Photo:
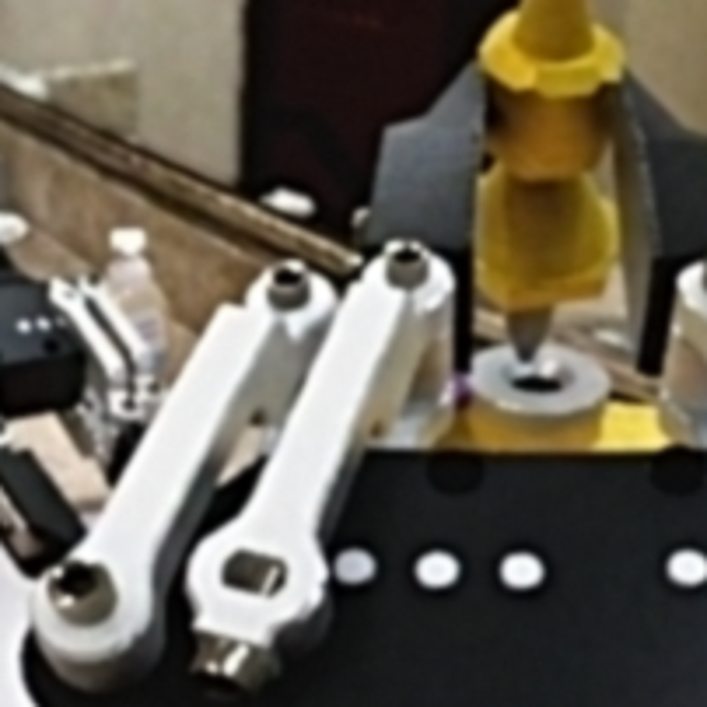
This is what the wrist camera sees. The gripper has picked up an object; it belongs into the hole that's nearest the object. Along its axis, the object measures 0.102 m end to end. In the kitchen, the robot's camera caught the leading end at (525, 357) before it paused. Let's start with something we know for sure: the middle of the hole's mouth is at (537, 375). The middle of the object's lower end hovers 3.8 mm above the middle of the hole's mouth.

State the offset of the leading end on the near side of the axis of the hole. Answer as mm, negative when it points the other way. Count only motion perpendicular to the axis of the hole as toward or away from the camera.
-0.1
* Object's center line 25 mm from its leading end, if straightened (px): (534, 245)
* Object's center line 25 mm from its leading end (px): (532, 275)
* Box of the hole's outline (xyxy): [502, 359, 573, 392]
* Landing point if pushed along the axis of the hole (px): (523, 374)
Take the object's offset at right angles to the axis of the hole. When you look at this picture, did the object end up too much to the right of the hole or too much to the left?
left
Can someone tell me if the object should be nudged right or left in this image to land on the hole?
It should be nudged right.
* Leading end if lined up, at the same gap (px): (539, 359)
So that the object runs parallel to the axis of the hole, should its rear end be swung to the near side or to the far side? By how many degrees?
24° to the far side
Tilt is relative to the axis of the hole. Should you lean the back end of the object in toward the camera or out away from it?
away
